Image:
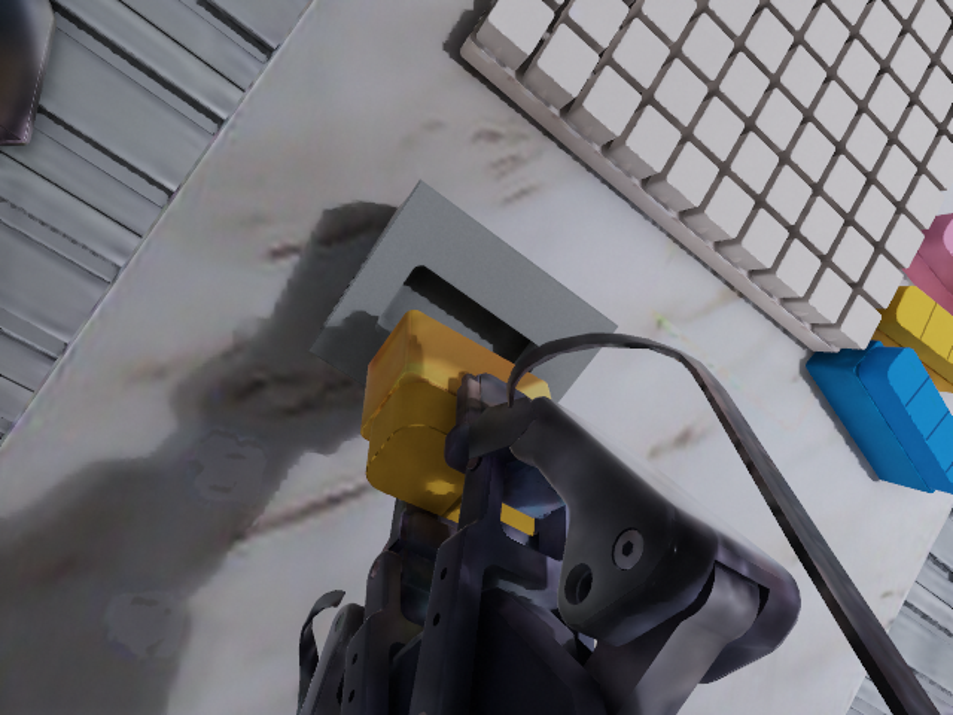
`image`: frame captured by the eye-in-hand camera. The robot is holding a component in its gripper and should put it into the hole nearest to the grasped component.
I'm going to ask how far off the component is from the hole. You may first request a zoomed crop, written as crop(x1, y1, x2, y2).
crop(280, 210, 580, 510)
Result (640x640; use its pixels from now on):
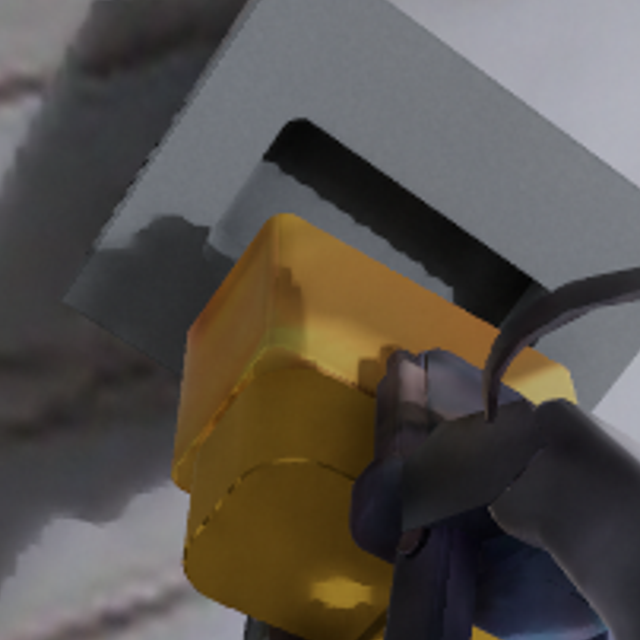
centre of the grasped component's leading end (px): (384, 358)
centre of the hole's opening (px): (384, 279)
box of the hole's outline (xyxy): [195, 109, 567, 434]
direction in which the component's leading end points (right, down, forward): [-0.07, -0.56, 0.83]
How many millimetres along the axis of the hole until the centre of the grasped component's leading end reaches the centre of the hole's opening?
Unclear from nearly end-on: about 17 to 42 mm. A side view would help.
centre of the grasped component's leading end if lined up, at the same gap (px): (388, 317)
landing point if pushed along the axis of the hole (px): (380, 316)
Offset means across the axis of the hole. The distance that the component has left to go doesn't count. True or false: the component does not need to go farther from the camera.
True
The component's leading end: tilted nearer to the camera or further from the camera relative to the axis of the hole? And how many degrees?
nearer, 18°
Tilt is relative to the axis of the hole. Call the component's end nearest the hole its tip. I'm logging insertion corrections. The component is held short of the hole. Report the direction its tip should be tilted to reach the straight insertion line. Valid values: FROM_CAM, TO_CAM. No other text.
FROM_CAM
